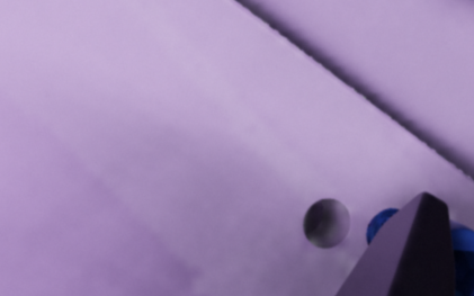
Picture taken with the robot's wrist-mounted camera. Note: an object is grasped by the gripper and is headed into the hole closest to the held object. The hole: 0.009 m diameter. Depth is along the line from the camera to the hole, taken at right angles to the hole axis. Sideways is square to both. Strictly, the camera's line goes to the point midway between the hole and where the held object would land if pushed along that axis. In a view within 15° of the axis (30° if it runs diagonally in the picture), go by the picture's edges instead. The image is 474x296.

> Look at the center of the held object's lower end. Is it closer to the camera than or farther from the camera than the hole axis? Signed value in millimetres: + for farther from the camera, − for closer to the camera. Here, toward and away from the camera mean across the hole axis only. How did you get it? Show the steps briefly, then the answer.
Leading end at (389, 232), hole at (327, 223)
Gap along the axis ≈ 22.3 mm
Pushed straight in, it lands at (338, 212)
Its miss has a component of 5.4 px farther from the camera
Scale that way ≈ 5.08 px/mm
Offset = 5.4 / 5.08 = 1.1 mm
=> 1.1
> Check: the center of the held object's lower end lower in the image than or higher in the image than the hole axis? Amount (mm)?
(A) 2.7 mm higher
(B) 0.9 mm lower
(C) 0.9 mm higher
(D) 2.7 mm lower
A
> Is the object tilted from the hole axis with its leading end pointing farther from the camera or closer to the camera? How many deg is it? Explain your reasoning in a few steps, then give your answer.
If it were straight, the object would be seen about 27° from end-on
It's seen about 23° from end-on
Its tail end leans 27 - 23 = 4° closer to the camera, so its leading end points farther from the camera
=> 4° farther
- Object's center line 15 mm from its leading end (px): (423, 252)
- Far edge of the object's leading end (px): (410, 241)
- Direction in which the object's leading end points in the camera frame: [-0.38, -0.20, 0.90]
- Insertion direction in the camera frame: [-0.46, -0.17, 0.87]
